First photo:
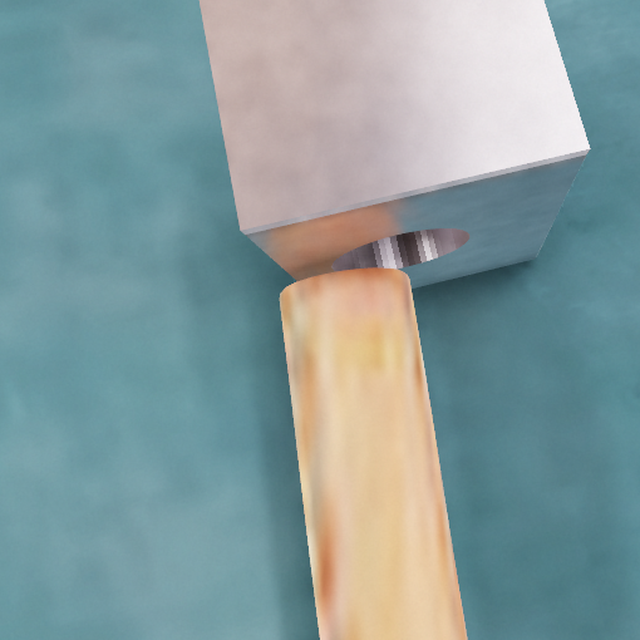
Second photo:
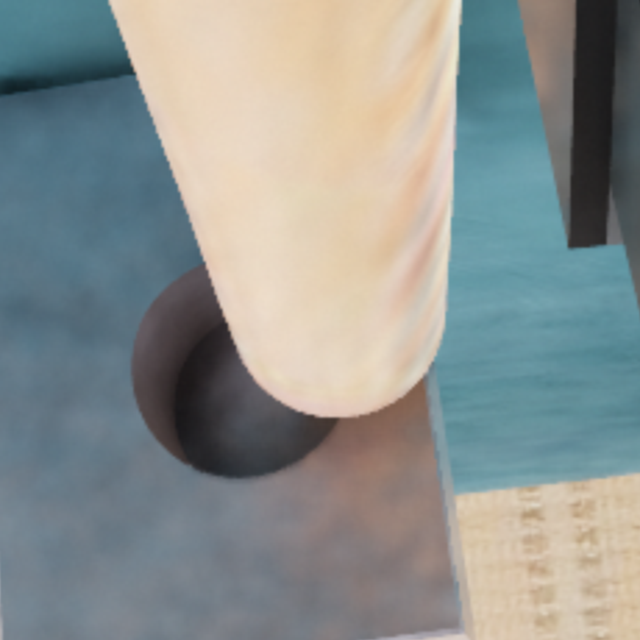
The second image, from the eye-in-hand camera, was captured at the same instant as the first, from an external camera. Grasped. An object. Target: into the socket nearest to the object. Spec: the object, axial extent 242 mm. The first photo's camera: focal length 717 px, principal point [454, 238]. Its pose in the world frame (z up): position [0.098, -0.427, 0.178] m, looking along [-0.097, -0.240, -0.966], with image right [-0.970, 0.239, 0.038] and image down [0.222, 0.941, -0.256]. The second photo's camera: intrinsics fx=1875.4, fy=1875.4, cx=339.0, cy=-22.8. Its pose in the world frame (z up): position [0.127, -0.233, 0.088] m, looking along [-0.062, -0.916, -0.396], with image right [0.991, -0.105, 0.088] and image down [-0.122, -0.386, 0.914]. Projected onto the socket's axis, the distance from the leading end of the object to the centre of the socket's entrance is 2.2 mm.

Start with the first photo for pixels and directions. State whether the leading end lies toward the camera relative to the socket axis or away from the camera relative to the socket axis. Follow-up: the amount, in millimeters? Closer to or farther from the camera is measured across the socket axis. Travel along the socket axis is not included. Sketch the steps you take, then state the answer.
The first photo: leading end at [344, 282], socket at [401, 252]
The second photo: leading end at [338, 312], socket at [243, 361]
Let g be the gap along the axis, d the offset away from the first photo's camera, and s the offset to the right in the first photo
s ≈ -12.4 mm
In the first photo it looks 3.1 mm out along the axis: 0.97 g + 0.24 d + 0.01 s = 3.1
In the second photo it looks -2.6 mm out along the axis: 0.25 g + 0.8 d + 0.54 s = -2.6
Solving: g = 2.2 mm, d = 4.4 mm
Answer: Away, 4.4 mm
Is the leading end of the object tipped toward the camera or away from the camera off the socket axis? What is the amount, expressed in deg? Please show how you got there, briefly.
If it were straight, the object would be seen about 77° from end-on
It's seen about 79° from end-on
Its rear end leans 79 - 77 = 2° away from the camera, so its leading end points toward the camera
Answer: Toward, 2°
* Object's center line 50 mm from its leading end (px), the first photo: [381, 543]
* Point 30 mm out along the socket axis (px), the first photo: [436, 403]
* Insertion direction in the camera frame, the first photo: [-0.24, -0.94, 0.24]
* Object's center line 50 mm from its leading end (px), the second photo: [317, 185]
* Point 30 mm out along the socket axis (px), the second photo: [201, 306]
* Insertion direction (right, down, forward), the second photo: [0.10, 0.39, 0.92]
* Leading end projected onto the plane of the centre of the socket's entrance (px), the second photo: [340, 316]
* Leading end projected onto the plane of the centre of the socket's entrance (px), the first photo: [342, 271]
